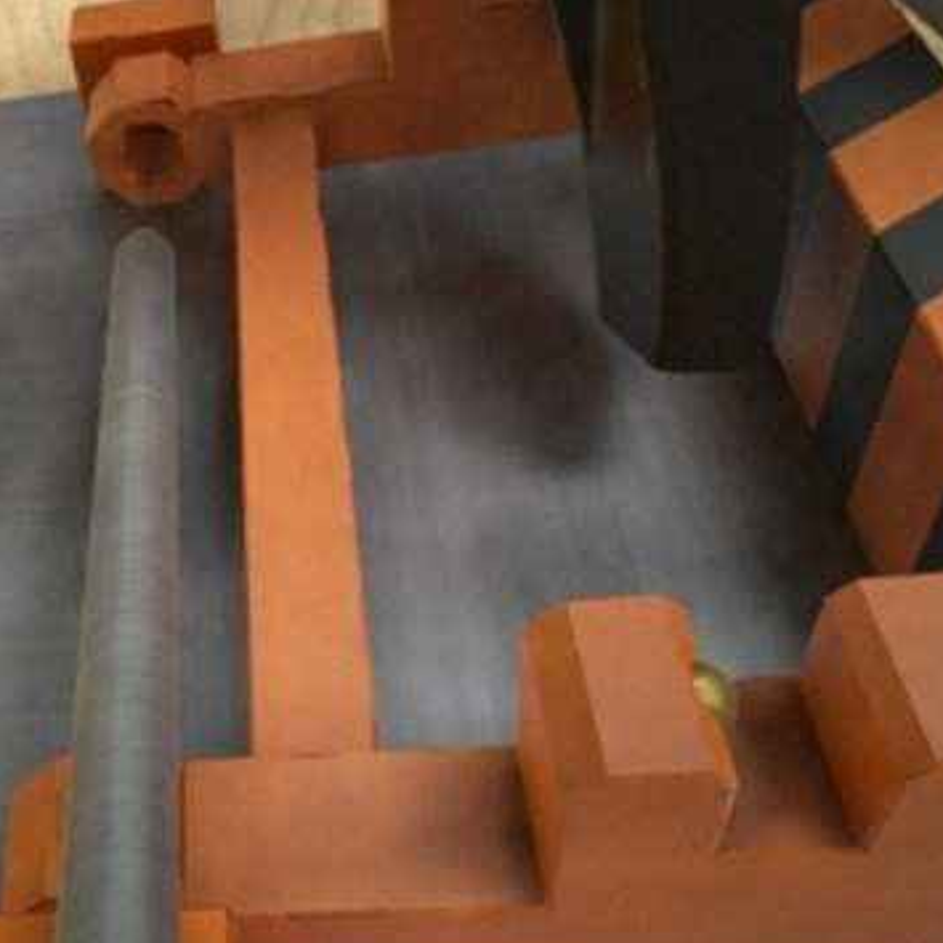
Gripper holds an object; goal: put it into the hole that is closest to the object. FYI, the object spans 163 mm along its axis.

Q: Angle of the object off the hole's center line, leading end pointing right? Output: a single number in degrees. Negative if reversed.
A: 0

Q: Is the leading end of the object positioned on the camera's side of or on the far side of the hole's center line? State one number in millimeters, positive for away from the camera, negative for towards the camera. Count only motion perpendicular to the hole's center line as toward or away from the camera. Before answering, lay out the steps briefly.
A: Leading end at [145, 238], hole at [150, 155]
Gap along the axis ≈ 9.4 mm
Pushed straight in, it lands at [148, 182]
Its miss has a component of 28.0 px away from the camera
Scale that way ≈ 7.78 px/mm
Offset = 28.0 / 7.78 = 3.6 mm
Answer: +3.6

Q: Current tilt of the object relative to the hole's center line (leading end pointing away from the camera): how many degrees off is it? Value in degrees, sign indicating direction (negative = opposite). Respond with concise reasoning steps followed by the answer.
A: Leading end at [145, 238]
50 mm back along its center line: [133, 543]
If it were straight, that would be at [126, 660]
The difference has a component of 99.1 px towards the camera
At about 7.92 px/mm, that's 99.1 / 7.92 = 12.5 mm
Its rear end leans asin(12.5 / 50) = 14° that way, so its leading end points away from the camera
Answer: +14
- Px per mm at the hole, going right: 9.5
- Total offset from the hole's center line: 3.6 mm
